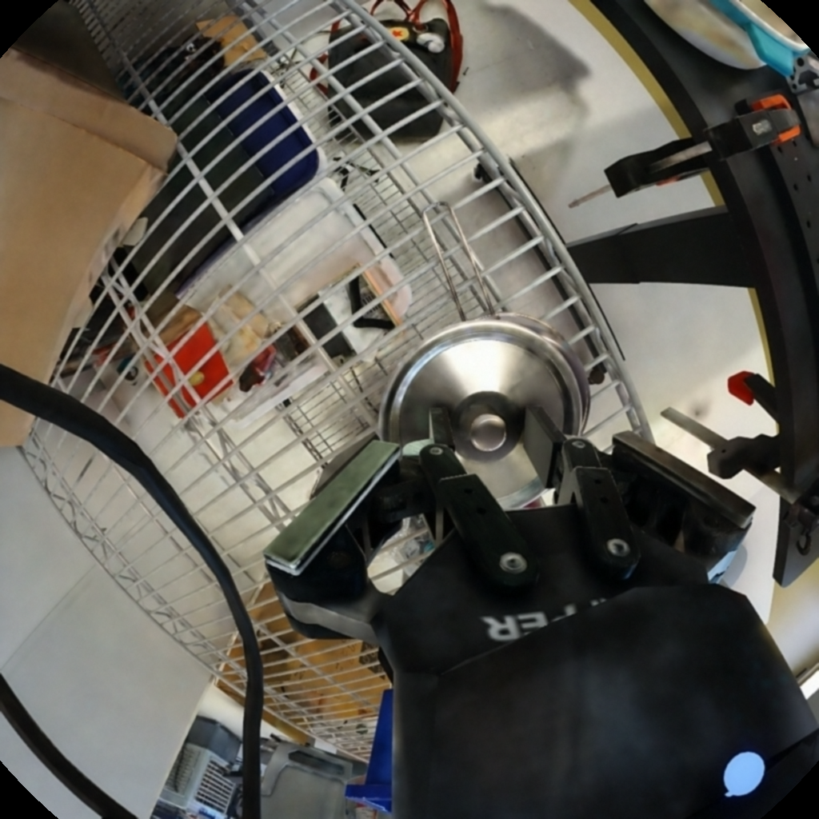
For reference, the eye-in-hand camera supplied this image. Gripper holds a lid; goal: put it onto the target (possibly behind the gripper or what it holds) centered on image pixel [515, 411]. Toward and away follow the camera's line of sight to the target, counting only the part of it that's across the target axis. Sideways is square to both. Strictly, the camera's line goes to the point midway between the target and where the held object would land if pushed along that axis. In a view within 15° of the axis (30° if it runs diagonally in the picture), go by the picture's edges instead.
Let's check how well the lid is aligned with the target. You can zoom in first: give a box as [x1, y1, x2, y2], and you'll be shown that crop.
[280, 230, 690, 640]
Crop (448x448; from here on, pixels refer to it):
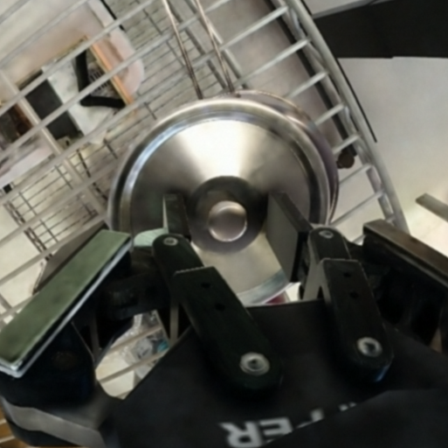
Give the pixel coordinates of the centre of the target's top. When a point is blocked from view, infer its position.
(257, 198)
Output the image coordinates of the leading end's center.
(223, 213)
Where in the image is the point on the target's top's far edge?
(290, 266)
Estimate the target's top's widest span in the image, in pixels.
176
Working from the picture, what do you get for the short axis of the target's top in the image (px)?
162
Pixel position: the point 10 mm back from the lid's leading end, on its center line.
(227, 220)
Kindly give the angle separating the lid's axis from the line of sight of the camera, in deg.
20.8
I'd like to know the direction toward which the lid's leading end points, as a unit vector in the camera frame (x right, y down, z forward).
[0.01, -0.27, 0.96]
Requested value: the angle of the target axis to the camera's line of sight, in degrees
23.0
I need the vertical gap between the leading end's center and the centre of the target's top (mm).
13.0
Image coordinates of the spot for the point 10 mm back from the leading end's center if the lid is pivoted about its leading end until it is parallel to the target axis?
(226, 221)
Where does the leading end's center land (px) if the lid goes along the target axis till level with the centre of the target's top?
(219, 203)
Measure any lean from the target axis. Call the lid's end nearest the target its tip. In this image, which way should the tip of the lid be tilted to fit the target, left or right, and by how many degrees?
Right, 3.1 degrees
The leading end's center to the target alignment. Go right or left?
Right
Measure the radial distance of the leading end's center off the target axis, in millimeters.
18.2
